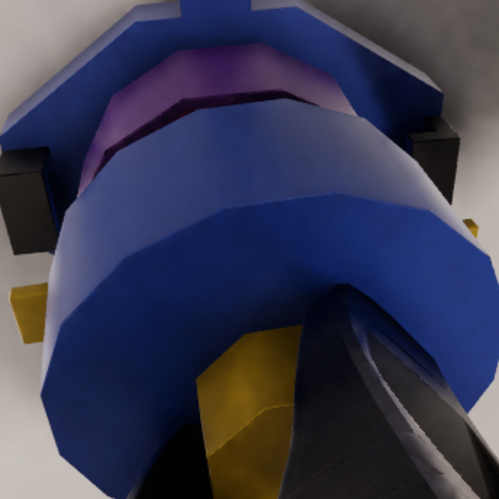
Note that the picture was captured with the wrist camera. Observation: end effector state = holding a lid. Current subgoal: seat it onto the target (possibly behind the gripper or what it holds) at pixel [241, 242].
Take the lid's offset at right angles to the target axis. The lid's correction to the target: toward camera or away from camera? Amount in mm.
Toward camera, 2.7 mm.
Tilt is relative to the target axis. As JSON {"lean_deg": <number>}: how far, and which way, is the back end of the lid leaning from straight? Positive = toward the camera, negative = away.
{"lean_deg": -3.3}
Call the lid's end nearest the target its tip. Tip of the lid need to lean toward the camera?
No
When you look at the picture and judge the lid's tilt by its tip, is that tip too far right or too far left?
The tip is too far left.
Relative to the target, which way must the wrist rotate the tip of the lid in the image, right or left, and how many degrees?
Right, 3.6 degrees
